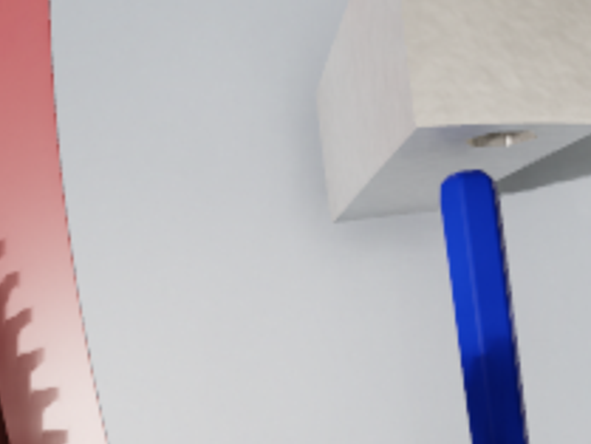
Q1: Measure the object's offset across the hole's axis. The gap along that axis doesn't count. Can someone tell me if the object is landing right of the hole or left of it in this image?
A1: It's landing left of it.
